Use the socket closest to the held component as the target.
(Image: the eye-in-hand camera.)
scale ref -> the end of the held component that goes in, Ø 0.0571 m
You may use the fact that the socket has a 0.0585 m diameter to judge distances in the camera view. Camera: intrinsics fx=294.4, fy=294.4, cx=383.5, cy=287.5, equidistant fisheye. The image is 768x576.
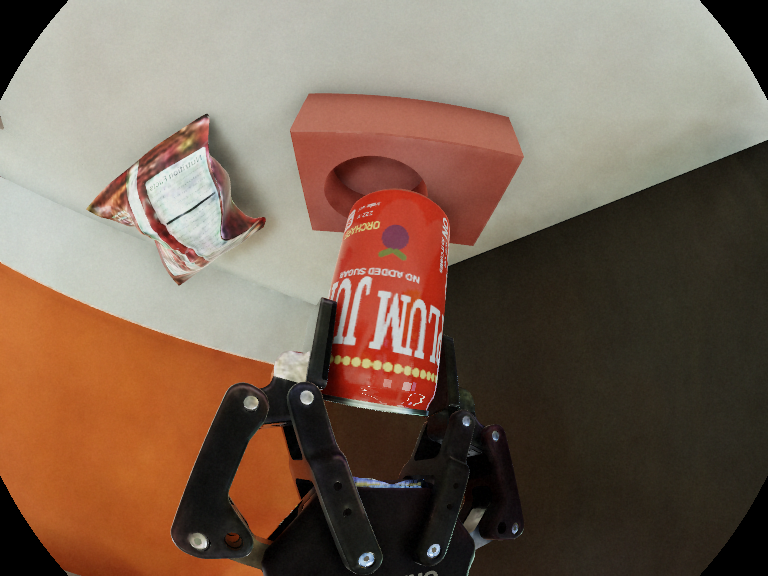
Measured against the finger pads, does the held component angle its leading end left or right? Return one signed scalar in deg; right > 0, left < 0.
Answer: 0
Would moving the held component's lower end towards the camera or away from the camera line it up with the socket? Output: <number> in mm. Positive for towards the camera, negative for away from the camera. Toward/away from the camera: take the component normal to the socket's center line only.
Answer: 8.6
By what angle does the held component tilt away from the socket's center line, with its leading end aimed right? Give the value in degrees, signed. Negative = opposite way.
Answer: 5
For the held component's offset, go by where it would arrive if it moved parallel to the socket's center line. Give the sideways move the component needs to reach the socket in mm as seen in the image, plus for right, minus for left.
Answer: -15.2 mm
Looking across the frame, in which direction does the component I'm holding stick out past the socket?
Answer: To the right.
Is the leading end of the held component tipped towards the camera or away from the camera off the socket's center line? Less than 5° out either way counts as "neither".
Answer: neither
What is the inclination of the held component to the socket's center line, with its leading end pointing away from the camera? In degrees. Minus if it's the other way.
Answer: -1
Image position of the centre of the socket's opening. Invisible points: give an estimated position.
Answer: (375, 195)
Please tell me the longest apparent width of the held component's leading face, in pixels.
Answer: 86 px
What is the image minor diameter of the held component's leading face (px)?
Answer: 52 px
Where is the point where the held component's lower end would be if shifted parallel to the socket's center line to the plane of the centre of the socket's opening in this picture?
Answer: (400, 207)
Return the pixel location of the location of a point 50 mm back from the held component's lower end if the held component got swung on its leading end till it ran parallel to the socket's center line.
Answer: (395, 297)
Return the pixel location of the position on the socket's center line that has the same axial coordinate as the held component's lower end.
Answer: (374, 204)
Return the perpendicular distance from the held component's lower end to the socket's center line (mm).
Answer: 17.5 mm
